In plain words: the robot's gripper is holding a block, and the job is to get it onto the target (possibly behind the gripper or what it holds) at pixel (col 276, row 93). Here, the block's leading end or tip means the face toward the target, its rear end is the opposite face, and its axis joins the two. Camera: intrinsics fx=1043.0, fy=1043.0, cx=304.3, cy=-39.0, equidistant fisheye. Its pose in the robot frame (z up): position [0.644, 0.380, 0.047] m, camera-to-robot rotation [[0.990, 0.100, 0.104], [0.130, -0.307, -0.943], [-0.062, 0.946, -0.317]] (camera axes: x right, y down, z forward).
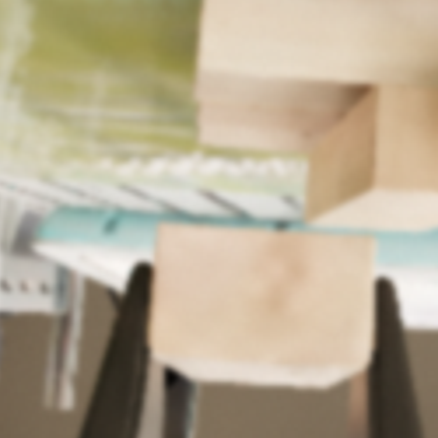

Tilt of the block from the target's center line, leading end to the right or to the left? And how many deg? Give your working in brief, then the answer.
Leading end at [264, 274]
10 mm back along its center line: [260, 343]
If it were straight, that would be at [259, 343]
The difference has a component of 0.7 px to the right
At about 7.04 px/mm, that's 0.7 / 7.04 = 0.1 mm
Its rear end leans asin(0.1 / 10) = 1° that way, so its leading end points to the left
=> 1 degree left
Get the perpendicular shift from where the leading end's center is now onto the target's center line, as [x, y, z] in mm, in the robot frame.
[0.0, -0.5, 0.0]
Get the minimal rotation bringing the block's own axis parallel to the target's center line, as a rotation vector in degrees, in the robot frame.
[7, 0, 0]
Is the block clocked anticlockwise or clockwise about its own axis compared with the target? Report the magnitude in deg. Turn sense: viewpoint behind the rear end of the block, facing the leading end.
5 degrees anticlockwise
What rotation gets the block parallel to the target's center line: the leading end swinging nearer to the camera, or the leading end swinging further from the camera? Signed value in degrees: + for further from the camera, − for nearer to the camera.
-7
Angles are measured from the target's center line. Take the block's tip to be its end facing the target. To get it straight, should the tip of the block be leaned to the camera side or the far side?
Lean it 7° to the camera side.
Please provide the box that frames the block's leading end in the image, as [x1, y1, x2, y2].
[156, 221, 376, 306]
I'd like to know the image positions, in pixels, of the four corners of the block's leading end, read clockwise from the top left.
[156, 221], [376, 234], [330, 306], [195, 298]
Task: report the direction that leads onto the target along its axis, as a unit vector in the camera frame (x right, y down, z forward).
[0.06, -0.95, 0.32]
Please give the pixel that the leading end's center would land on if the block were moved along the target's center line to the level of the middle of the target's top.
[276, 93]
